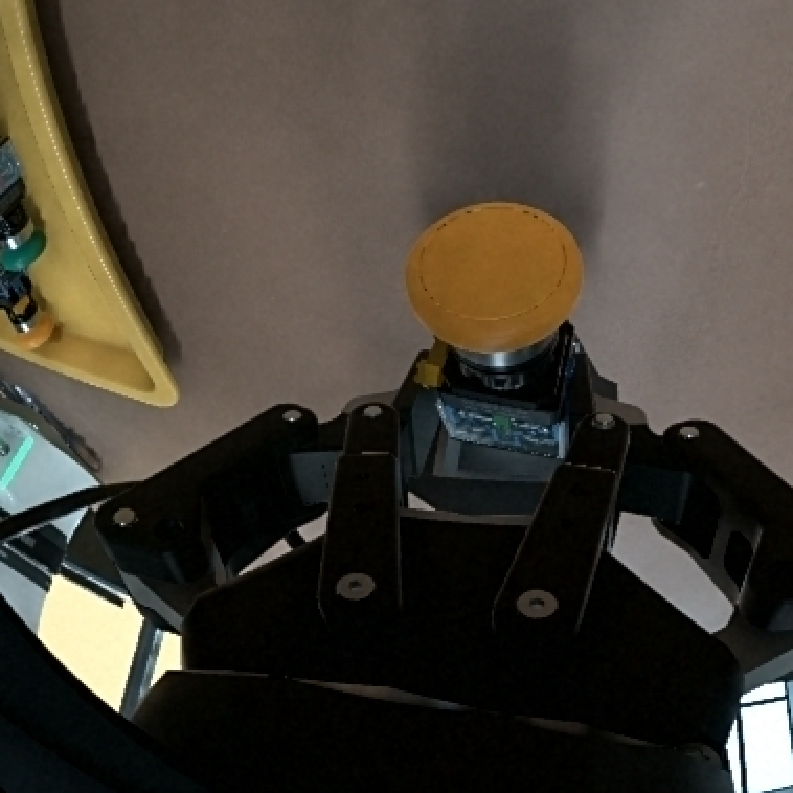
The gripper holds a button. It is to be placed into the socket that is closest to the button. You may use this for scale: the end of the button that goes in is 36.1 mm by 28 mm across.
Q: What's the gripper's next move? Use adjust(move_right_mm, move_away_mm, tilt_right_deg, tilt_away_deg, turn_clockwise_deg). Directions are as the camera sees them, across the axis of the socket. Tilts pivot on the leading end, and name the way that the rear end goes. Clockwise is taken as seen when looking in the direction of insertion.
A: adjust(-3.0, -0.6, 1, 8, -9)

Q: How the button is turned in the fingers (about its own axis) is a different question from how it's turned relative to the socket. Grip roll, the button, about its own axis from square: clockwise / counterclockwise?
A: clockwise
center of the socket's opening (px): (509, 431)
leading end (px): (515, 411)
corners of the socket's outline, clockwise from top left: (456, 390), (570, 393), (569, 475), (442, 469)
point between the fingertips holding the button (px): (503, 379)
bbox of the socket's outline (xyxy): [442, 390, 570, 475]
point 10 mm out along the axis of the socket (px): (507, 415)
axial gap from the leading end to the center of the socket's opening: 1.08 cm
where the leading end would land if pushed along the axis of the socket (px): (518, 428)
